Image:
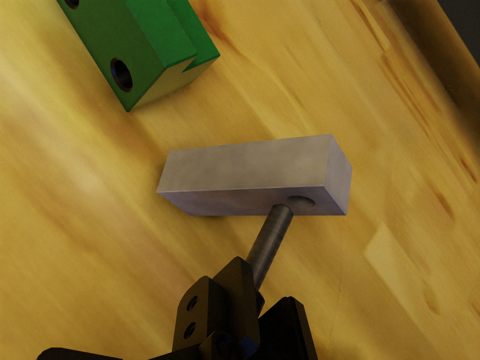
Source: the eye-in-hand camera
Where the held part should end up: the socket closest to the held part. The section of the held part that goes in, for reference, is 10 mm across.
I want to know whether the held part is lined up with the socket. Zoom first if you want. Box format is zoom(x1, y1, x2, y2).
zoom(210, 180, 340, 310)
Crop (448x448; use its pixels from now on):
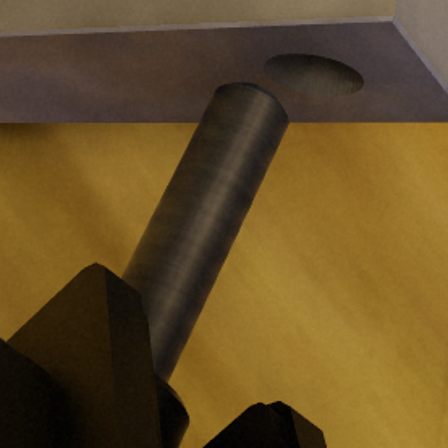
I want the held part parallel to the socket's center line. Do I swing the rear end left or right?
Right
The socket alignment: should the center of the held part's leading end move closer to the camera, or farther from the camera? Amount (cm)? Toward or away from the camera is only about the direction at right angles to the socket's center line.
0.07 cm farther
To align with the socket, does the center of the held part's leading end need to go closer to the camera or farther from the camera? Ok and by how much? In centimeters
0.07 cm farther
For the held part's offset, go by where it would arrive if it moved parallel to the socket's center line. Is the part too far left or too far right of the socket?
left
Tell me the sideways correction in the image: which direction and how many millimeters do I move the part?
Right, 6.5 mm
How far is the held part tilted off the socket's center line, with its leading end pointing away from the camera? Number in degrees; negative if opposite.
9.4
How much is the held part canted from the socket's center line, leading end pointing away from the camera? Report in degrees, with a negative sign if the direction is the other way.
9.4
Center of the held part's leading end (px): [255, 99]
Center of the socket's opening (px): [313, 75]
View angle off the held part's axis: 60.0°
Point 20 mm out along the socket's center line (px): [287, 226]
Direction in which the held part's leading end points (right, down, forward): [0.43, -0.74, 0.51]
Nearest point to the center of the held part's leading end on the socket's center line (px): [307, 111]
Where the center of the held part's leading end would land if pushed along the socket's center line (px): [262, 64]
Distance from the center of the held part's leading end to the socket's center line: 0.65 cm
